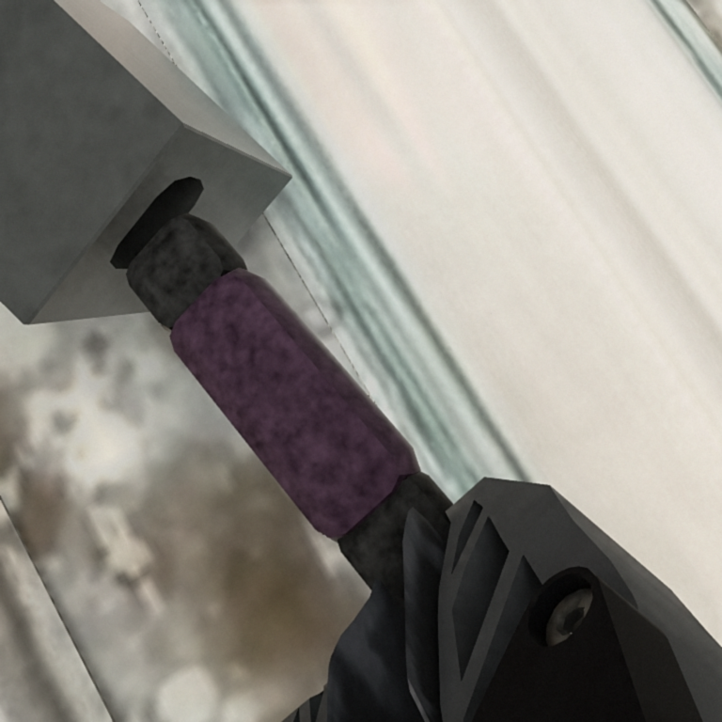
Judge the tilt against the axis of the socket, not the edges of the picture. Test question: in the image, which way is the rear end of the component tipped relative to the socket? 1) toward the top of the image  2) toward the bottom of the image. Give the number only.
2

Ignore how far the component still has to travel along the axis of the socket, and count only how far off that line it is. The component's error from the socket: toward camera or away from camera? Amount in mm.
Toward camera, 2.7 mm.

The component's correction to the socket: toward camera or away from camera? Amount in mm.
Away from camera, 2.7 mm.

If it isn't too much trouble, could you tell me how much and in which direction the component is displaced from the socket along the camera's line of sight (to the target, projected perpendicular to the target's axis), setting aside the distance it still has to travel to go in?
2.7 mm toward the camera

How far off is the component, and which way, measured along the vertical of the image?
2.0 mm toward the bottom

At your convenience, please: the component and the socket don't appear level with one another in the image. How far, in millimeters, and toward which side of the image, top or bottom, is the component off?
Toward the bottom, 2.0 mm

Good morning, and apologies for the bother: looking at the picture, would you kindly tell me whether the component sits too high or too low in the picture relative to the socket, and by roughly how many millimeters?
Too low, by 2.0 mm

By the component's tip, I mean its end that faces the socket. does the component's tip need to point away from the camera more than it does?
no
